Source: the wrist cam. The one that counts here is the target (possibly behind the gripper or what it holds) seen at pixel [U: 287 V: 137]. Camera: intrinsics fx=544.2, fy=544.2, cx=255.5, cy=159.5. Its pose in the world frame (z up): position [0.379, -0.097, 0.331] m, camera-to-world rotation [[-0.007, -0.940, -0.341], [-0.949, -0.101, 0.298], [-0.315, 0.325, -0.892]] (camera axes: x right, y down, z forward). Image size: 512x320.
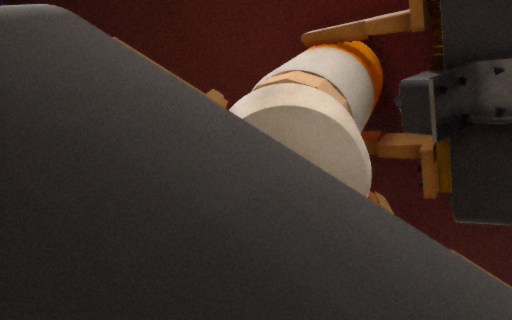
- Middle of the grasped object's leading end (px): (287, 157)
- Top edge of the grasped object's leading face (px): (288, 83)
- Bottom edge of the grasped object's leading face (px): (285, 225)
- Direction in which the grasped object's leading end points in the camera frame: [0.06, -0.33, 0.94]
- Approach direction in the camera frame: [0.31, -0.33, 0.89]
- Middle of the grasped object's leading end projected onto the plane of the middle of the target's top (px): (309, 130)
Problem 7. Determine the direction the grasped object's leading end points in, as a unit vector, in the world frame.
[-0.02, 0.26, -0.97]
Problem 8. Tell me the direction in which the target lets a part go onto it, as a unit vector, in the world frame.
[0.00, 0.00, -1.00]
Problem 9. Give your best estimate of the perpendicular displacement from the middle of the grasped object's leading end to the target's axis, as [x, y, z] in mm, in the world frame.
[-3.8, 9.0, 0.0]
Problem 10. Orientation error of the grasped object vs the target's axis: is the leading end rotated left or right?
Left
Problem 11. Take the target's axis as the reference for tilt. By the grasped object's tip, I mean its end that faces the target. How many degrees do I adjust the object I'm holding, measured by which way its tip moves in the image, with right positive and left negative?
15°
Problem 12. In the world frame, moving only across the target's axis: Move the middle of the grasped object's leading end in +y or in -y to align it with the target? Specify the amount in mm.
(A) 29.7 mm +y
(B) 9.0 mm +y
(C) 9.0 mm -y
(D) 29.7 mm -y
B
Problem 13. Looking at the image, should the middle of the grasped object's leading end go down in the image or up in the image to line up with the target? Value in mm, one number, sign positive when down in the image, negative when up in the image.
3.9
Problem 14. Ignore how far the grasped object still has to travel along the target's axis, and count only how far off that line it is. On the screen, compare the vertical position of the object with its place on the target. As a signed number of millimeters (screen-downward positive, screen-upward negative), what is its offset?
-3.9 mm
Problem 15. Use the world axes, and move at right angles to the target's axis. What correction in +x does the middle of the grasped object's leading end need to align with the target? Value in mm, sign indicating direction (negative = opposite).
-3.8
